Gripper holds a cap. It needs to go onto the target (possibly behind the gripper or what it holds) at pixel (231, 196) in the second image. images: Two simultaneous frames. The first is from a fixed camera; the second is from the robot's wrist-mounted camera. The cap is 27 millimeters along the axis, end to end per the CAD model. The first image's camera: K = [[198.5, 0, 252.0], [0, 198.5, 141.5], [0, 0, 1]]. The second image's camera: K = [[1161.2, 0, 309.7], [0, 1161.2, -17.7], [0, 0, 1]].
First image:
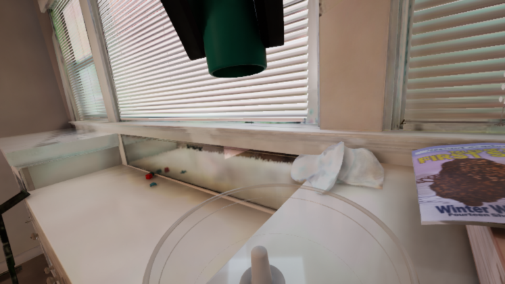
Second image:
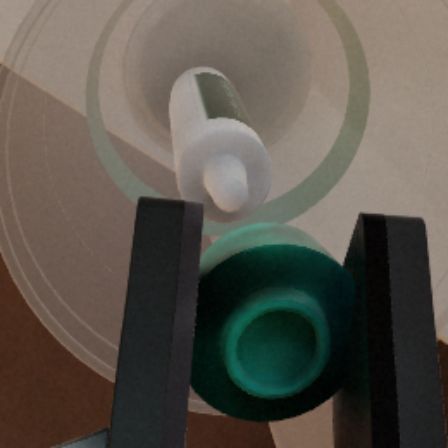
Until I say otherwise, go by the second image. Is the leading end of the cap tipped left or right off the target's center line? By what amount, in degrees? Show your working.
Leading end at (260, 292)
20 mm back along its center line: (273, 332)
If it were straight, that would be at (280, 355)
The difference has a component of 7.1 px left
At about 9.64 px/mm, that's 7.1 / 9.64 = 0.7 mm
Its tail end leans asin(0.7 / 20) = 2° that way, so its leading end points right
=> right, 2°

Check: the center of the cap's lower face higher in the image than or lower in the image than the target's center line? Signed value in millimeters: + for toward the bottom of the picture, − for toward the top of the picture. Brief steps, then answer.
Leading end at (260, 292), target at (231, 196)
Gap along the axis ≈ 62.4 mm
Pushed straight on, it lands at (224, 175)
Its miss has a component of 21.6 px toward the top of the picture
Scale that way ≈ 5.69 px/mm
Offset = 21.6 / 5.69 = 3.8 mm
=> -3.8

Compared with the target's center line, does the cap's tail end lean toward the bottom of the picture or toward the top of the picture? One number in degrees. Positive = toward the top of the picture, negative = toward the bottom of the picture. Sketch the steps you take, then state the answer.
Leading end at (260, 292)
20 mm back along its center line: (273, 332)
If it were straight, that would be at (280, 355)
The difference has a component of 22.9 px toward the top of the picture
At about 9.48 px/mm, that's 22.9 / 9.48 = 2.4 mm
Its tail end leans asin(2.4 / 20) = 7° that way, so its leading end points toward the bottom of the picture
=> +7
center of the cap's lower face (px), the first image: (238, 72)
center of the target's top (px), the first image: (258, 248)
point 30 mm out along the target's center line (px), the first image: (251, 172)
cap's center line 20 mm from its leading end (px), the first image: (230, 4)
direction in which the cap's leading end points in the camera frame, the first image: [0.12, 0.99, 0.11]
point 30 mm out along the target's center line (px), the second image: (246, 246)
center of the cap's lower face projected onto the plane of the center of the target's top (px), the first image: (255, 240)
